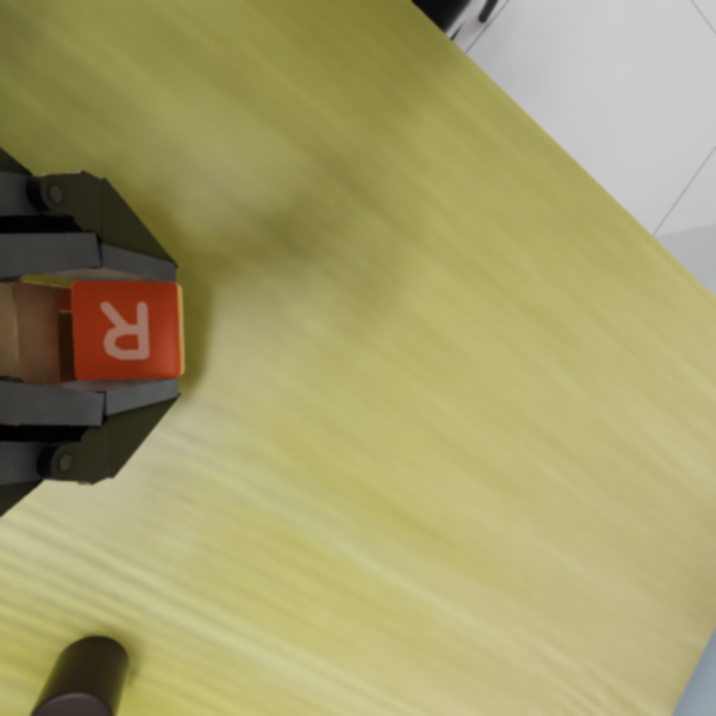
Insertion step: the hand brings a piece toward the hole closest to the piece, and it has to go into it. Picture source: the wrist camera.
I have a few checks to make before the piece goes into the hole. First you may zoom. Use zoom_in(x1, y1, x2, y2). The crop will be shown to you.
zoom_in(0, 160, 320, 480)
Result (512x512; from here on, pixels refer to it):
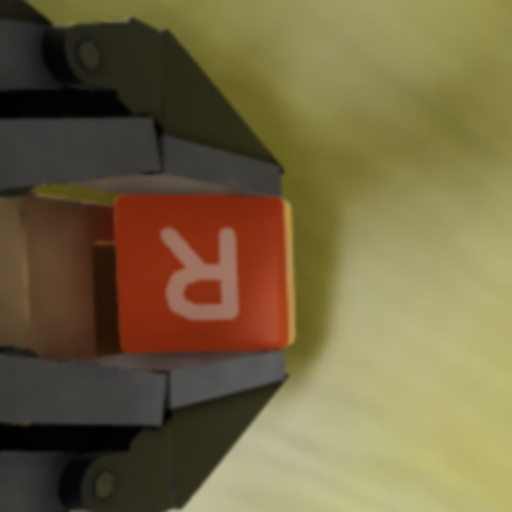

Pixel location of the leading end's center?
(126, 274)

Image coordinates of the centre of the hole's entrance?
(117, 322)

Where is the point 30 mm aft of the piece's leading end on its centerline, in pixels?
(284, 272)

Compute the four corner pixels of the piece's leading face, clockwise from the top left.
(109, 193), (133, 199), (140, 348), (117, 355)

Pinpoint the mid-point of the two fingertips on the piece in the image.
(219, 273)

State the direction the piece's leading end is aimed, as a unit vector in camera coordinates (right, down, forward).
[-0.98, 0.03, -0.22]

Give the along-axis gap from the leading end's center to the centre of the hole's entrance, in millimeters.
2.9 mm

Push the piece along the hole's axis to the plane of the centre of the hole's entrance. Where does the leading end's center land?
(111, 274)

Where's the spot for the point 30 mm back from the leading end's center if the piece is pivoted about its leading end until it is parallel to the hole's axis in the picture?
(277, 273)

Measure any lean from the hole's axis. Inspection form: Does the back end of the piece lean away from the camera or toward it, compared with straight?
The back end leans 12° away from the camera.

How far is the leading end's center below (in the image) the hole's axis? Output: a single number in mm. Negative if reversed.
-9.5

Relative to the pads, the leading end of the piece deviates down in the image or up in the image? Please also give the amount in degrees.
down, 1 degree
